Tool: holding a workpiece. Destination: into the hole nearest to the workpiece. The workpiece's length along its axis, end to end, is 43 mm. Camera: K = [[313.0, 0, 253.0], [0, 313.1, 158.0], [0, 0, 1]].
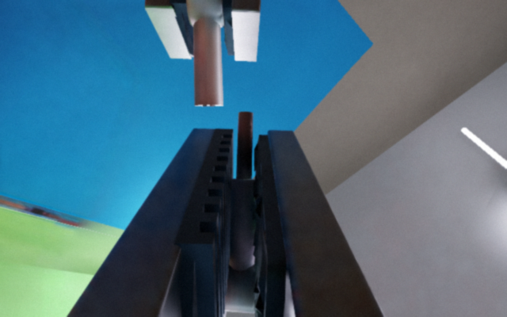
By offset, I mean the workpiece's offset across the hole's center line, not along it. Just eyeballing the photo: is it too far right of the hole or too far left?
It's too far right.
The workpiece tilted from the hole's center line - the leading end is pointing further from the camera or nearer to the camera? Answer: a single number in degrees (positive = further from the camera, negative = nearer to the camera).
6
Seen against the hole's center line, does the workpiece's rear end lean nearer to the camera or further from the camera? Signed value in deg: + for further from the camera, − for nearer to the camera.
-6
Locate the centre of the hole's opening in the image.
(209, 105)
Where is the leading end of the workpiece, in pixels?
(245, 111)
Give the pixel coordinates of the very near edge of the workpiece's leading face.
(246, 110)
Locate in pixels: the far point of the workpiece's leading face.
(245, 112)
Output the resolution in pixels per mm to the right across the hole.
4.5
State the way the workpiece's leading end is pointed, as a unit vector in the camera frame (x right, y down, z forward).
[0.03, -1.00, 0.03]
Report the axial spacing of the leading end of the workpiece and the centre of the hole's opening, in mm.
1.3
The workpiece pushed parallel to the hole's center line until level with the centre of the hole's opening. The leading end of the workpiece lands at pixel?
(246, 105)
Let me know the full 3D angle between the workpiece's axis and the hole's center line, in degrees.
6
